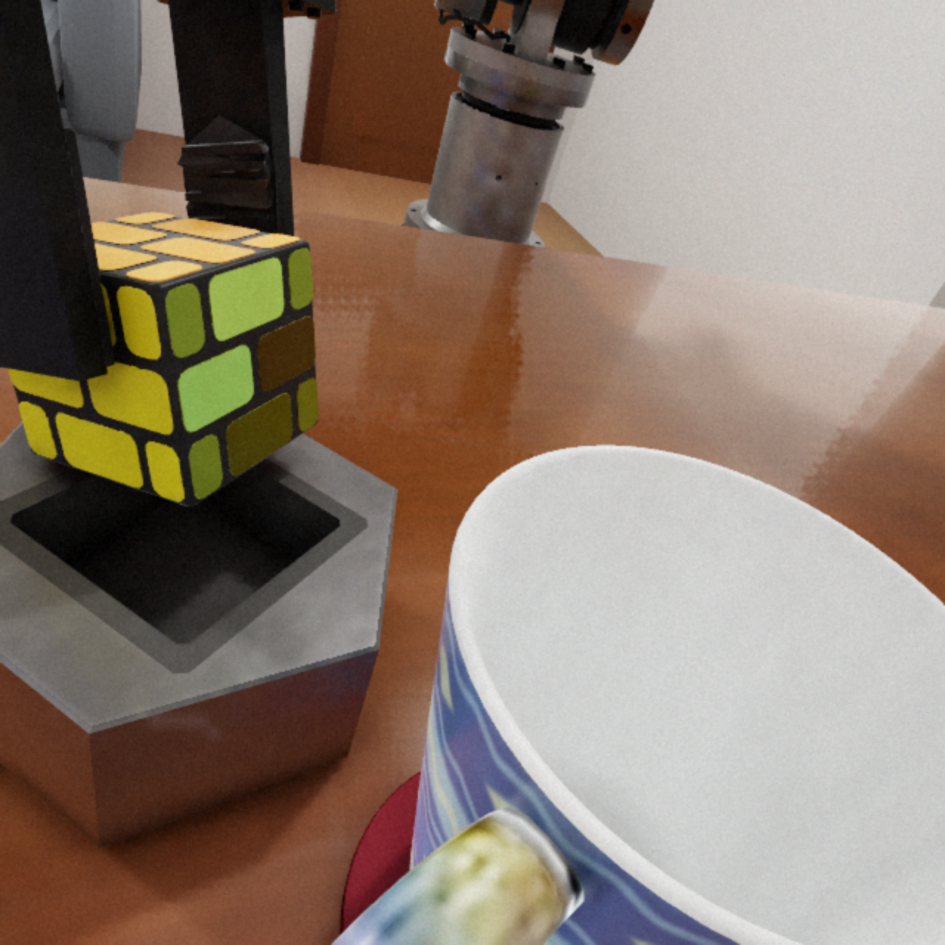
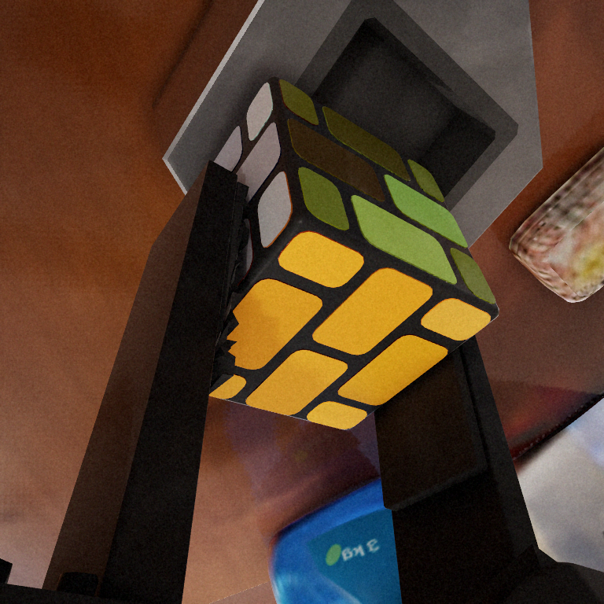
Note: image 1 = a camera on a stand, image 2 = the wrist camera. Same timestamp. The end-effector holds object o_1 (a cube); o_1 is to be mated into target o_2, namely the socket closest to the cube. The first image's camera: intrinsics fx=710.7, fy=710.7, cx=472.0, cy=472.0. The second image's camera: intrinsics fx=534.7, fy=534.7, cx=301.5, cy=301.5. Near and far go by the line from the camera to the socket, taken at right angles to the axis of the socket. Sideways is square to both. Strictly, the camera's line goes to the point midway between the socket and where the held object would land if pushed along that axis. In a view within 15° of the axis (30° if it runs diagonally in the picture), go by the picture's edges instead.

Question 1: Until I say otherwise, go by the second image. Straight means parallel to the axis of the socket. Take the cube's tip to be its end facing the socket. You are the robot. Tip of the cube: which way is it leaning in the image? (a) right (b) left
a
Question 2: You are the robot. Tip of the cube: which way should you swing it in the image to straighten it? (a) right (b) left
b
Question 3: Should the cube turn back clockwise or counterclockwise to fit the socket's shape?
clockwise
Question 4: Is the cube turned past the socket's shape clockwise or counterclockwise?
counterclockwise
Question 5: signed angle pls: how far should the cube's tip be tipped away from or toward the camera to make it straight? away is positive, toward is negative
+3°
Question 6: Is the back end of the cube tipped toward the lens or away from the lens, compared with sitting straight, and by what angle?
Away from the lens, 3°
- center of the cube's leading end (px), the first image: [184, 438]
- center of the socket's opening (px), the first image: [188, 520]
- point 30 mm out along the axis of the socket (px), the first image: [191, 424]
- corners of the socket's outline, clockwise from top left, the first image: [4, 518], [192, 428], [344, 522], [182, 648]
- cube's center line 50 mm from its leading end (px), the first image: [156, 253]
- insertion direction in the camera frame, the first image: [-0.26, 0.77, 0.58]
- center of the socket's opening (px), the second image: [375, 164]
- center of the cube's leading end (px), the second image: [299, 200]
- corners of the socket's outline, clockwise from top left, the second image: [369, 12], [499, 134], [379, 274], [242, 196]
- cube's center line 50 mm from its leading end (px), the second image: [328, 341]
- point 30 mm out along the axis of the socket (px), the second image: [420, 211]
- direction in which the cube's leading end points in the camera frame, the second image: [-0.13, -0.73, 0.67]
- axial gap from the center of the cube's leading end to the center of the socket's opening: 7.0 mm
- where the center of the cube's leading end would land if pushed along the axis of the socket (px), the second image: [292, 190]
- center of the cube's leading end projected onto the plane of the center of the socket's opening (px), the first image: [184, 458]
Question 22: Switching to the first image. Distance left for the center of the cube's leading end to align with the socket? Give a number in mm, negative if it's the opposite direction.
-1.5
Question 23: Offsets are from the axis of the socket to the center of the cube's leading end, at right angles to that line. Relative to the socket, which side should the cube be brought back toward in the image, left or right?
Right
